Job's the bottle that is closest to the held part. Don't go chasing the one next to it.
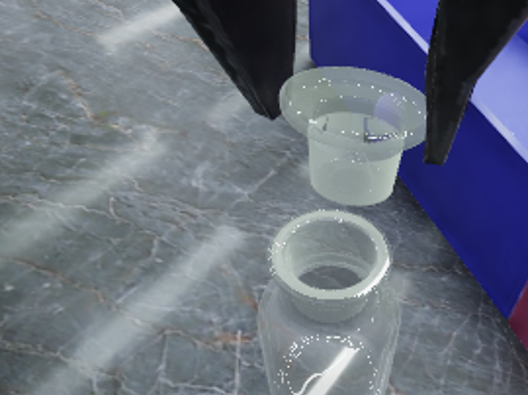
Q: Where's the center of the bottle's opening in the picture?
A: (330, 252)
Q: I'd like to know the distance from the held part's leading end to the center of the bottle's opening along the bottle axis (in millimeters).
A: 13.3 mm
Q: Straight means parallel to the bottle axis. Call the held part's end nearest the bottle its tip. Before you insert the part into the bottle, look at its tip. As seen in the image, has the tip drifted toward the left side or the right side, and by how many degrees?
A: The left side, 2 degrees
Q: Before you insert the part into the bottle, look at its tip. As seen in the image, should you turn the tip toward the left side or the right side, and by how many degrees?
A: The right side, 2 degrees
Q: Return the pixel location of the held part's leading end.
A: (352, 181)
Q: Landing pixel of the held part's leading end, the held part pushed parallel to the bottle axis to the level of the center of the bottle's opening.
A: (350, 214)
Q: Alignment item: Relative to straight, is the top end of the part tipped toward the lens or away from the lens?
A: The top end is tipped 9° away from the lens.
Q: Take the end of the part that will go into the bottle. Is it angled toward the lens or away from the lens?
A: Toward the lens
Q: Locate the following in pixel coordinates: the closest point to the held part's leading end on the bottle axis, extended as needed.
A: (331, 219)
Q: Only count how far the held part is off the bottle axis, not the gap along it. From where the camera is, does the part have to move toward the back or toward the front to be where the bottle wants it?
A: front
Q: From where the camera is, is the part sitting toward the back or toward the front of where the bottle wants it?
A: back
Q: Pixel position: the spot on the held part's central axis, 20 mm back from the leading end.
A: (358, 113)
